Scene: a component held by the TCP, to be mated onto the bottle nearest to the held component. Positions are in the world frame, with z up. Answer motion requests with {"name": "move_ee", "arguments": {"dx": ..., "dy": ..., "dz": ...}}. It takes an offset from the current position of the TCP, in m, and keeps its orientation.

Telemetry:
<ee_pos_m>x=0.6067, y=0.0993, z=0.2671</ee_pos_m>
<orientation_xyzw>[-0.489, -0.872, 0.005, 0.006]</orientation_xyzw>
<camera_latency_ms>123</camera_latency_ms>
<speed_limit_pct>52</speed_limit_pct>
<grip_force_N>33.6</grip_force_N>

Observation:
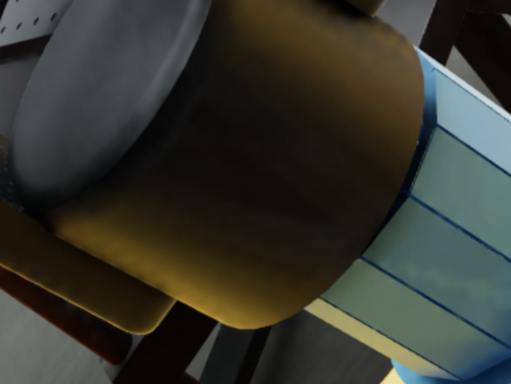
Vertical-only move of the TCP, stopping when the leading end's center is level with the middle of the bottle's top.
{"name": "move_ee", "arguments": {"dx": 0.0000, "dy": 0.0000, "dz": -0.0034}}
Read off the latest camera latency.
123 ms
